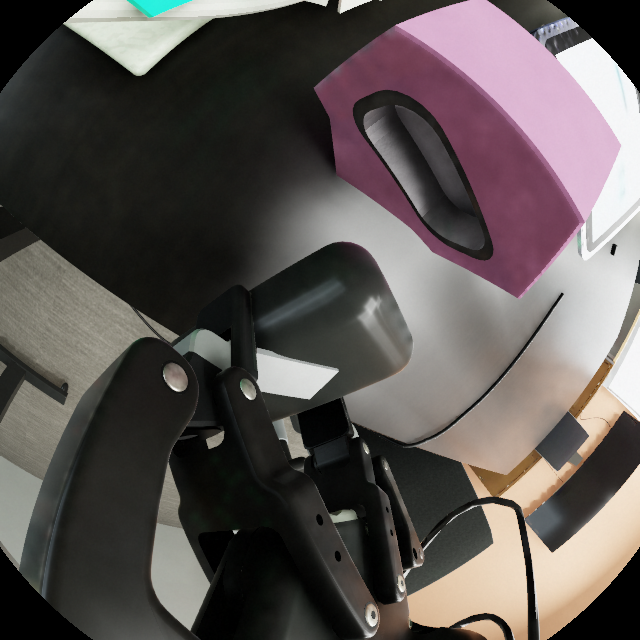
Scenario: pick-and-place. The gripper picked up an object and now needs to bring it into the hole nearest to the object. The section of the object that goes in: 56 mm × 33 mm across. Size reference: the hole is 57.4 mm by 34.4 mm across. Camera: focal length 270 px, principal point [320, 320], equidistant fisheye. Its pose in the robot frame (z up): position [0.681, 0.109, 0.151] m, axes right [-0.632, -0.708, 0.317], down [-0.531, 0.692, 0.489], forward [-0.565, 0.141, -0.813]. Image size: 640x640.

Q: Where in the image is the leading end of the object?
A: [395, 299]

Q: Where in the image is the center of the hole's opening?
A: [426, 182]

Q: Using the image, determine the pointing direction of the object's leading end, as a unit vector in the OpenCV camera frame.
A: [0.86, -0.44, -0.26]

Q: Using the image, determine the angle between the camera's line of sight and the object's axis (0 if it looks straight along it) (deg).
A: 89 degrees

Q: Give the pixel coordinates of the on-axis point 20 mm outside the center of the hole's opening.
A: [385, 221]

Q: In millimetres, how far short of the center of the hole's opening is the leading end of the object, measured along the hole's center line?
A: 33.5 mm

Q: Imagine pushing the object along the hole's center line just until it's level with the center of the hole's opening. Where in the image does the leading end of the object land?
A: [456, 237]

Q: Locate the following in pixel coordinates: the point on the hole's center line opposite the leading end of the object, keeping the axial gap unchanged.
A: [355, 251]

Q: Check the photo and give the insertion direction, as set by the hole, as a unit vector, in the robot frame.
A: [0.00, -1.00, 0.00]

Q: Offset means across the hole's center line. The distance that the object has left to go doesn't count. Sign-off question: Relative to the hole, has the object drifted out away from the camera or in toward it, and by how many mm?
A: Out away from the camera, 14.0 mm

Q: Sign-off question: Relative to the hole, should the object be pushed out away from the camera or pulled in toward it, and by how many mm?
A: In toward the camera, 14.0 mm

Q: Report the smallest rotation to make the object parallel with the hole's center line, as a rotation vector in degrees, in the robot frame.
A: [16, 0, 10]

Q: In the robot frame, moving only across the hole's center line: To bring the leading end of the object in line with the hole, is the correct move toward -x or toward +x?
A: +x

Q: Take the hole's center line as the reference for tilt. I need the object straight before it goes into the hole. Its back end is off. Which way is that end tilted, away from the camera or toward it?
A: Away from the camera.

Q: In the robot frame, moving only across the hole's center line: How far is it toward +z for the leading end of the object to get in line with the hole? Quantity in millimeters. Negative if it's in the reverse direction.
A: -1.0

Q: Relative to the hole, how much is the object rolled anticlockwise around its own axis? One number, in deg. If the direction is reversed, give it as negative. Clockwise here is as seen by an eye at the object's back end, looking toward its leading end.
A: -6

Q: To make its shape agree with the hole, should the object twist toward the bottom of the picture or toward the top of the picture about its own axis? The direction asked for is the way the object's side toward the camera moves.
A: Up

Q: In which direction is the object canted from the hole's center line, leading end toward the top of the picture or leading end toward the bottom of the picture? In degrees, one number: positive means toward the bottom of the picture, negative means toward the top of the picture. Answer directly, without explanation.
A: 17

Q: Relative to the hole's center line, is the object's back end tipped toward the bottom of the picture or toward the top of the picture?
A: Up
